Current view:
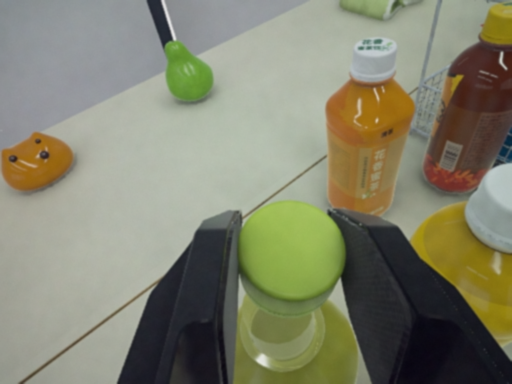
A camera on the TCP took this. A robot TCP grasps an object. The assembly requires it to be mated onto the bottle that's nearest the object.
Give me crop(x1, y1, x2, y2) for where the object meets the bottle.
crop(220, 214, 390, 384)
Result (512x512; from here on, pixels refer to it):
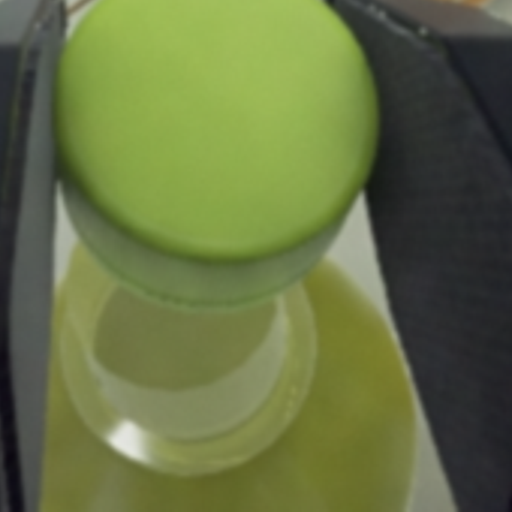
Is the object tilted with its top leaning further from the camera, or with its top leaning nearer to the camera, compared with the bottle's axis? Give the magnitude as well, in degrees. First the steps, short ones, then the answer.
Leading end at (201, 164)
10 mm back along its center line: (208, 127)
If it were straight, that would be at (192, 111)
The difference has a component of 17.6 px nearer to the camera
At about 9.14 px/mm, that's 17.6 / 9.14 = 1.9 mm
Its top leans asin(1.9 / 10) = 11° that way, so its leading end points further from the camera
So: 11° nearer
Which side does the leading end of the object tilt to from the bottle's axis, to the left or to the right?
Left
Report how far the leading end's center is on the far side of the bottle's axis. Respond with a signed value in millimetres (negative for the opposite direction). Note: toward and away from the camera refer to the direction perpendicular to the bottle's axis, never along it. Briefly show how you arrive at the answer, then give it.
Leading end at (201, 164), bottle at (171, 277)
Gap along the axis ≈ 15.7 mm
Pushed straight on, it lands at (214, 234)
Its miss has a component of 33.0 px further from the camera
Scale that way ≈ 8.48 px/mm
Offset = 33.0 / 8.48 = 3.9 mm
So: 3.9
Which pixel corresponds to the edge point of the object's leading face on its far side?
(174, 38)
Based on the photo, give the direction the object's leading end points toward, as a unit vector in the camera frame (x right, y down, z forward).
[0.02, 0.55, 0.84]
